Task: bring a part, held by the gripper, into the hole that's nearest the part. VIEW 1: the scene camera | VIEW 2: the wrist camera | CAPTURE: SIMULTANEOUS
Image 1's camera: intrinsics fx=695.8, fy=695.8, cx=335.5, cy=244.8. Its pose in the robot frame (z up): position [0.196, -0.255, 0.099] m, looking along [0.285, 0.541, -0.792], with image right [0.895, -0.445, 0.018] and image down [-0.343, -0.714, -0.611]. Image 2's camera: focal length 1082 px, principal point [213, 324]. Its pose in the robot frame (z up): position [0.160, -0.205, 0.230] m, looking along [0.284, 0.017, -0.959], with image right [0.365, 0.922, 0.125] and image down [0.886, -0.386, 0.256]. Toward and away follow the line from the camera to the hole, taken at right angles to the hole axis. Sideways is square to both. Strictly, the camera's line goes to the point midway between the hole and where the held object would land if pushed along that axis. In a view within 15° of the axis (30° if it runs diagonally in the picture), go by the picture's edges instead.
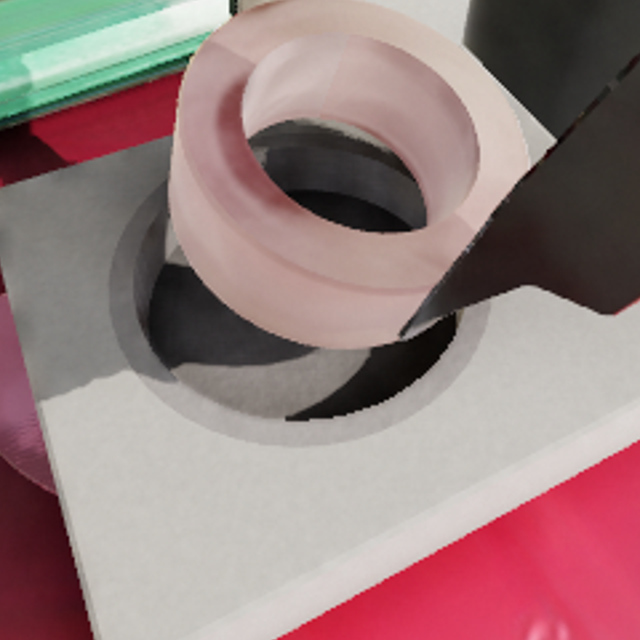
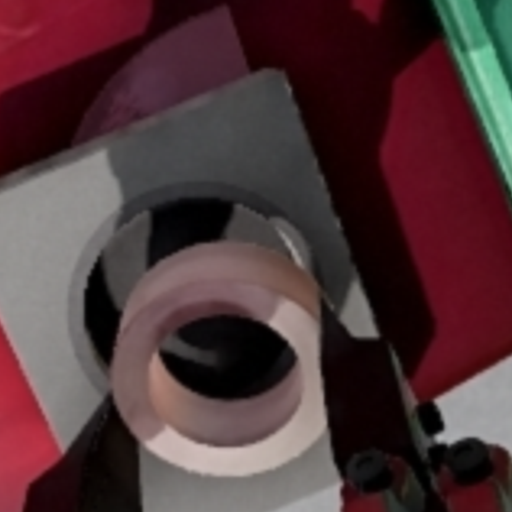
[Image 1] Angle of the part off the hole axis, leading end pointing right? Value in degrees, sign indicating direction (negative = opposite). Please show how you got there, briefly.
Leading end at [328, 202]
10 mm back along its center line: [349, 159]
If it were straight, that would be at [329, 148]
The difference has a component of 19.8 px right
At about 8.15 px/mm, that's 19.8 / 8.15 = 2.4 mm
Its tail end leans asin(2.4 / 10) = 14° that way, so its leading end points left
Answer: -14
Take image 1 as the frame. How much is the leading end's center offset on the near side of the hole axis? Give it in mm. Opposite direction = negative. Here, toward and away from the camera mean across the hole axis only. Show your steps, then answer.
Image 1: leading end at [328, 202], hole at [301, 263]
Image 2: leading end at [227, 338], hole at [198, 311]
Let g be the gap along the axis, d the offset away from image 1's camera, and s the offset to the right in image 1
s ≈ 3.7 mm
In image 1 it looks 8.2 mm out along the axis: 0.59 g + 0.81 d - 0.03 s = 8.2
In image 2 it looks 3.0 mm across the axis (right is positive): 0.89 d - 0.45 s = 3.0
Solving: g = 6.9 mm, d = 5.2 mm
Answer: -5.2
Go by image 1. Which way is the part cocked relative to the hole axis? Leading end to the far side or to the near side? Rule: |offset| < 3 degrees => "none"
far side
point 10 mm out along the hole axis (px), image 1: [300, 217]
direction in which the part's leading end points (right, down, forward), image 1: [-0.26, 0.48, 0.84]
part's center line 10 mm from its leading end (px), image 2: [226, 365]
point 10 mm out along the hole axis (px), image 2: [204, 323]
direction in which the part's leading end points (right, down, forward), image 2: [0.03, -0.48, 0.88]
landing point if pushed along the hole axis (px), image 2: [223, 329]
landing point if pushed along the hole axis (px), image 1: [328, 233]
